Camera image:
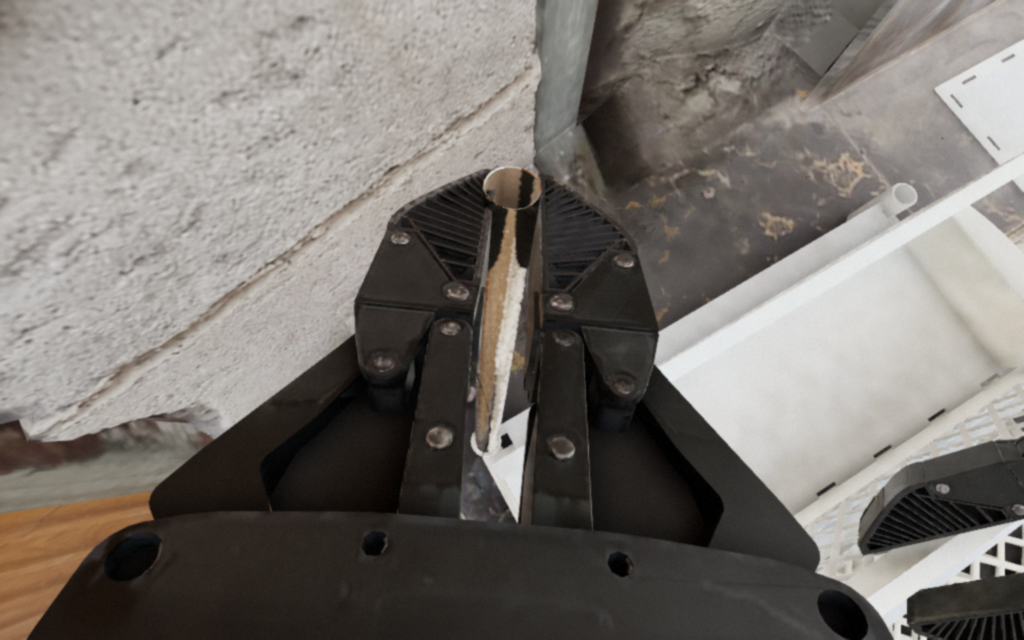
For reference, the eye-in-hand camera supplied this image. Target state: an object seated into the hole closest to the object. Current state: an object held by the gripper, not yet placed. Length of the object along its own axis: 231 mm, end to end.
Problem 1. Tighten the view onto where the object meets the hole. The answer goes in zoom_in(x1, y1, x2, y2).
zoom_in(430, 390, 530, 490)
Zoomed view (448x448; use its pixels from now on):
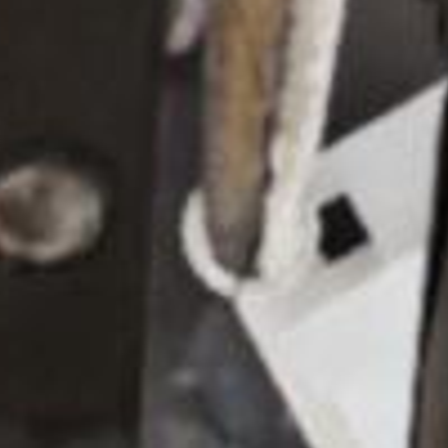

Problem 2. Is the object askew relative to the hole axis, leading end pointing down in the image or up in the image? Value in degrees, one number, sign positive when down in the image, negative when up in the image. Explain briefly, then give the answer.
Leading end at (251, 226)
50 mm back along its center line: (263, 113)
If it were straight, that would be at (245, 221)
The difference has a component of 108.6 px up in the image
At about 8.04 px/mm, that's 108.6 / 8.04 = 13.5 mm
Its back end leans asin(13.5 / 50) = 16° that way, so its leading end points down in the image
So: 16
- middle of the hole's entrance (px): (251, 229)
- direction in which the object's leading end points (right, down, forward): [-0.07, 0.50, 0.87]

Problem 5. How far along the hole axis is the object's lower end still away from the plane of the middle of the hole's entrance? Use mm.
Unclear when looking along the axis: roughly 0 to 21 mm. A look from the side would help.
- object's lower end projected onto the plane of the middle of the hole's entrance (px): (251, 226)
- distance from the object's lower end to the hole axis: 0.4 mm
